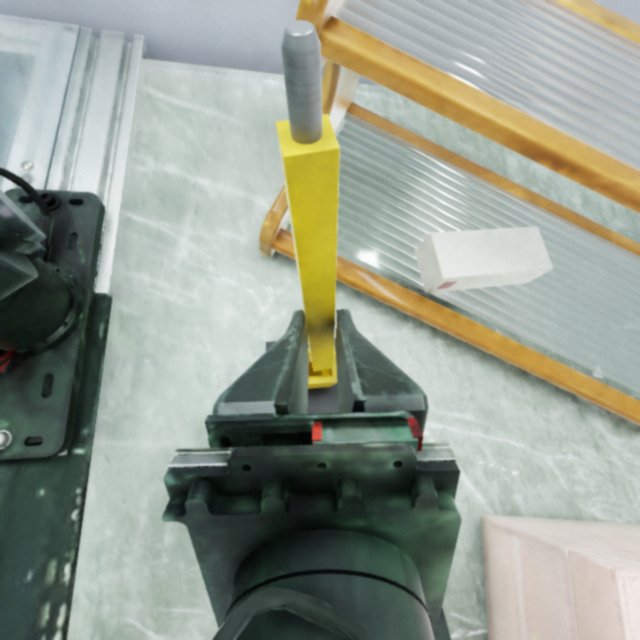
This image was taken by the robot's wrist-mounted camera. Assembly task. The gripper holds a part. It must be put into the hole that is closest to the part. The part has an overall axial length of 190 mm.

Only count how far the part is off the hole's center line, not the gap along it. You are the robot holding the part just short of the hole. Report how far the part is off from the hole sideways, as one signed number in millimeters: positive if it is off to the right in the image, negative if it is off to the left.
+1.4 mm

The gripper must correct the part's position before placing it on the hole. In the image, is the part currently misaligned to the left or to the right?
To the right

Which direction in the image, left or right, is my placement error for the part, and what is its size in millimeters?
Right, 1.4 mm

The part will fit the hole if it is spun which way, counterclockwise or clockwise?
clockwise

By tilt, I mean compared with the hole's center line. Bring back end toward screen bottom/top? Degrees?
Toward screen bottom, 9.2°

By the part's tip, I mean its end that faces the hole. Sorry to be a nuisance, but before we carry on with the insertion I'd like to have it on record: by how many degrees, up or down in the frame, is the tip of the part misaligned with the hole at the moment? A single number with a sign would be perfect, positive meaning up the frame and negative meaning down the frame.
-9.2°

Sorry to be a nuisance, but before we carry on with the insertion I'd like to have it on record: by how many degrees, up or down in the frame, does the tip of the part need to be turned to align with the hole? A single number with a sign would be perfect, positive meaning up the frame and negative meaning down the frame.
+9.2°

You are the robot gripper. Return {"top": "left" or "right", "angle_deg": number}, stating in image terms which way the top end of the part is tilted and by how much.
{"top": "left", "angle_deg": 11.1}

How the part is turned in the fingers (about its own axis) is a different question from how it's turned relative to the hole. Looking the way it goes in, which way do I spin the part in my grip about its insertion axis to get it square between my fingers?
Clockwise

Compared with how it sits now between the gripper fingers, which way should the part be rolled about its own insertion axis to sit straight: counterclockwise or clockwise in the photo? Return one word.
clockwise

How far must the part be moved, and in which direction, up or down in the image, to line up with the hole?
1.7 mm down

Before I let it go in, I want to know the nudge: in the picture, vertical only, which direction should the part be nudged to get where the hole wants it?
Down

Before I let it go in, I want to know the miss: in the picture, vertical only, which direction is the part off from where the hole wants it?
Up
